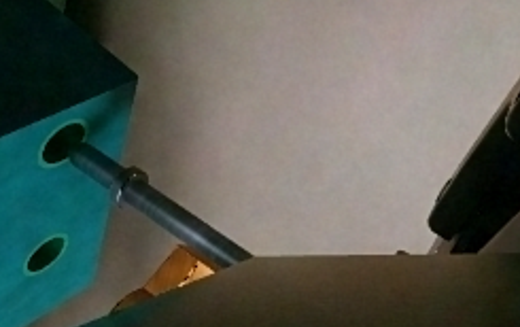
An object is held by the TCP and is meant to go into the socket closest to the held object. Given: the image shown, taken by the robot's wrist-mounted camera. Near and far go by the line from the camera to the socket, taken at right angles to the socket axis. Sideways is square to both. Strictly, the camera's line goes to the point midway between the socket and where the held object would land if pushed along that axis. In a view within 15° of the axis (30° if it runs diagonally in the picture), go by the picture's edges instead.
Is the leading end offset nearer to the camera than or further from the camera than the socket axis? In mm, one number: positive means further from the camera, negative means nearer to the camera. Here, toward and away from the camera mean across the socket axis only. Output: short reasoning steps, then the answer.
Leading end at (74, 149), socket at (63, 143)
Gap along the axis ≈ 1.4 mm
Pushed straight in, it lands at (70, 146)
Its miss has a component of 7.0 px further from the camera
Scale that way ≈ 1.97 px/mm
Offset = 7.0 / 1.97 = 3.6 mm
Answer: 3.6

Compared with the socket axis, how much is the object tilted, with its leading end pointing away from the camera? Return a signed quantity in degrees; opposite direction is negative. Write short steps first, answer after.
If it were straight, the object would be seen about 60° from end-on
It's seen about 55° from end-on
Its back end leans 60 - 55 = 5° nearer to the camera, so its leading end points further from the camera
Answer: 5

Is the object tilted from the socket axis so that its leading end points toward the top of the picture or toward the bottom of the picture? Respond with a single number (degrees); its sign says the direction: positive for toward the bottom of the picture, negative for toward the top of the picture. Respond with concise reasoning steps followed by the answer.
Leading end at (74, 149)
50 mm back along its center line: (216, 247)
If it were straight, that would be at (208, 268)
The difference has a component of 21.1 px toward the top of the picture
At about 4.15 px/mm, that's 21.1 / 4.15 = 5.1 mm
Its back end leans asin(5.1 / 50) = 6° that way, so its leading end points toward the bottom of the picture
Answer: 6
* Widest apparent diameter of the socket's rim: 52 px
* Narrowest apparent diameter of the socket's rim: 26 px
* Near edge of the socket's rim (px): (53, 134)
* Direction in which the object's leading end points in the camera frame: [-0.82, -0.48, 0.33]
